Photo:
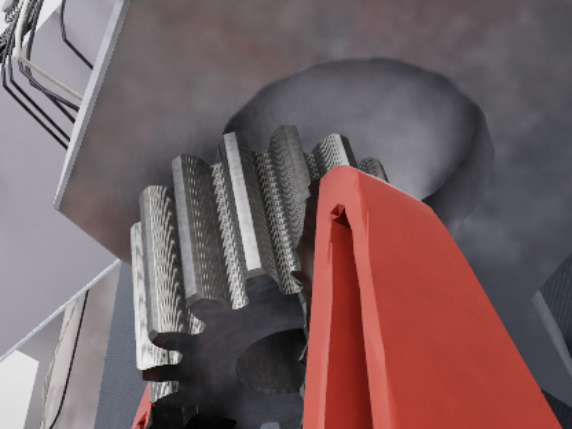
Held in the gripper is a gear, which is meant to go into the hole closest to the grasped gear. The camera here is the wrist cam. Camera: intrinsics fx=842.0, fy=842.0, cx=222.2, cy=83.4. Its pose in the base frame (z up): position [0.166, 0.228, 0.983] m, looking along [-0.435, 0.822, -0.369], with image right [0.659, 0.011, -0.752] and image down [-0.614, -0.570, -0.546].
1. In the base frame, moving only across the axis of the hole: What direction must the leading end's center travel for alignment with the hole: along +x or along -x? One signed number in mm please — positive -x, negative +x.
-14.3

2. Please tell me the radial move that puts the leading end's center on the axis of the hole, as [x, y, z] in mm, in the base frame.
[14.3, 0.0, -6.2]

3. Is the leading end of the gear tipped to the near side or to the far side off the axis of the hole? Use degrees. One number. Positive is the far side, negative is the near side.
-6

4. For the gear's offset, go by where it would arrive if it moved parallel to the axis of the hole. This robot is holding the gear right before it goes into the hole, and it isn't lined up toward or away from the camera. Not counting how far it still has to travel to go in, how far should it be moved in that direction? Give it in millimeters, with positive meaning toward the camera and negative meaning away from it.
+4.7 mm

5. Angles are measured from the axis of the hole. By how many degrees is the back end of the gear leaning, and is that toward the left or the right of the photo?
7°, toward the right.

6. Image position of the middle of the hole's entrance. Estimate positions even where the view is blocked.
[352, 173]

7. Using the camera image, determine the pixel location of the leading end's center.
[263, 220]

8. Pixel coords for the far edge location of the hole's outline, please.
[358, 269]

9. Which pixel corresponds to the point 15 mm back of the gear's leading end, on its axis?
[279, 298]

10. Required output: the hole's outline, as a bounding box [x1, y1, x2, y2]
[213, 57, 493, 269]

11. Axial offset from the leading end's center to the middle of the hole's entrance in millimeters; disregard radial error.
4.0 mm

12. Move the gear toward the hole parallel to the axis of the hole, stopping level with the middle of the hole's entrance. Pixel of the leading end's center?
[262, 203]

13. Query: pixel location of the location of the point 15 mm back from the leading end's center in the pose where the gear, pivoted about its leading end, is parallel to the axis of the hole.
[266, 293]

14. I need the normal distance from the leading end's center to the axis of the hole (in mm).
15.6
